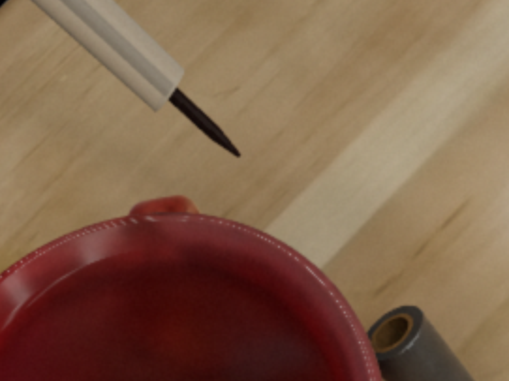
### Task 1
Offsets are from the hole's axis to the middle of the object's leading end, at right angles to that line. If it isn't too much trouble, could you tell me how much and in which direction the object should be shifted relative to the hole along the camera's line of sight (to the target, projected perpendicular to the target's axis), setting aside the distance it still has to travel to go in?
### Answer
1.9 mm toward the camera
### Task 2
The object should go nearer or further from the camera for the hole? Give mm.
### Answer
Nearer, 1.9 mm.
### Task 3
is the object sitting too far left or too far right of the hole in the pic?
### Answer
too far left
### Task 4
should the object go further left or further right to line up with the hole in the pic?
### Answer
further right
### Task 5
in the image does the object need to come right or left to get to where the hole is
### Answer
right
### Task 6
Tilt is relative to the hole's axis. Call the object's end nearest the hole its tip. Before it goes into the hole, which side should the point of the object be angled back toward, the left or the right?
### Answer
It should be angled back toward the left.
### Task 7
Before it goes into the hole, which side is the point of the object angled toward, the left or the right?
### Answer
It's angled toward the right.
